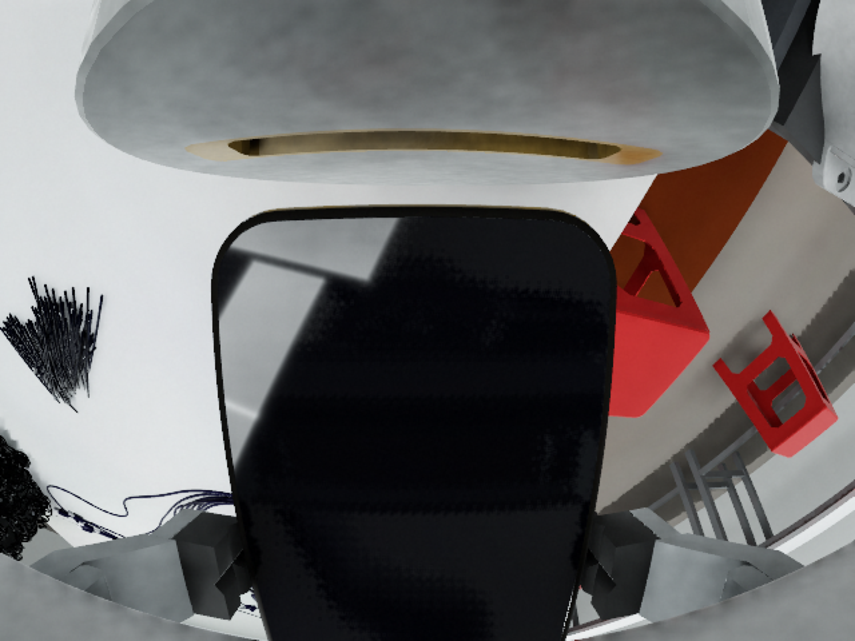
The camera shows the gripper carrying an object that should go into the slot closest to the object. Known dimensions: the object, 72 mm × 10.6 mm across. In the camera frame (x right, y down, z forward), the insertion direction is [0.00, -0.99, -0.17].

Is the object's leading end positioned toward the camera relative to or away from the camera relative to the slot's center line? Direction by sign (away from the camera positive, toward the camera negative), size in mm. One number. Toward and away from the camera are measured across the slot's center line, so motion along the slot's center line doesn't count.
-6
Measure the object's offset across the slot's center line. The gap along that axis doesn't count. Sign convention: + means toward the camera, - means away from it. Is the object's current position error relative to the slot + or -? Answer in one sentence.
The error is +.
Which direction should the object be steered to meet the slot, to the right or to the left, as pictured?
It should be steered to the right.
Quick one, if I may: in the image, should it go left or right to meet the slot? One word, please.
right
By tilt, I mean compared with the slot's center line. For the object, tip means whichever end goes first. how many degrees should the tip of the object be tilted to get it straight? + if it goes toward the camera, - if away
+3.4°
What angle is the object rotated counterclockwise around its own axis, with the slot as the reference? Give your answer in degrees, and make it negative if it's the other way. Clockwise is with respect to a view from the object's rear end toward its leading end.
+1.1
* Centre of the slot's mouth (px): (426, 141)
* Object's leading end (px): (412, 206)
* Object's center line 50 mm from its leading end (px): (413, 481)
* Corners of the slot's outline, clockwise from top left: (220, 142), (629, 147), (599, 160), (247, 157)
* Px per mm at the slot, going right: 5.4
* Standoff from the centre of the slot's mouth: 13 mm
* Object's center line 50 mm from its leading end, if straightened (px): (413, 473)
